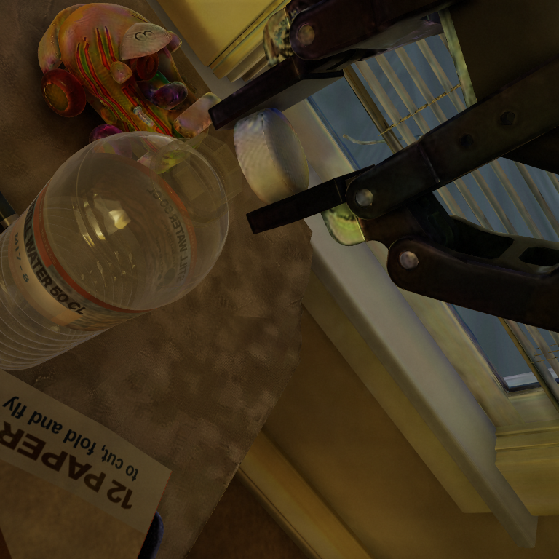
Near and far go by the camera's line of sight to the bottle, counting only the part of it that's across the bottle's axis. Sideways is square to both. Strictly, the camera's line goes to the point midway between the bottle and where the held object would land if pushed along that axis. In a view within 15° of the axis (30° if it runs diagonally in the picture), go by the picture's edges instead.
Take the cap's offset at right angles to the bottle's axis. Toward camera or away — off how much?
4.2 mm away from the camera.
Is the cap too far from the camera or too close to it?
Too far from the camera, by 4.2 mm.
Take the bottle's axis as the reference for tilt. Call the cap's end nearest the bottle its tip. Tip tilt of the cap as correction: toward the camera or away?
As correction, the tip should be tilted 14° away from the camera.
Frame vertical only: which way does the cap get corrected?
Toward the top
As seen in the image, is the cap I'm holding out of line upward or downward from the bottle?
downward
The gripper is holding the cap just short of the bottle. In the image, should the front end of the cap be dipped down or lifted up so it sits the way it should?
down
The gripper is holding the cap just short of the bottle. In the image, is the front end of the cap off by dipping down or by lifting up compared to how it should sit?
up
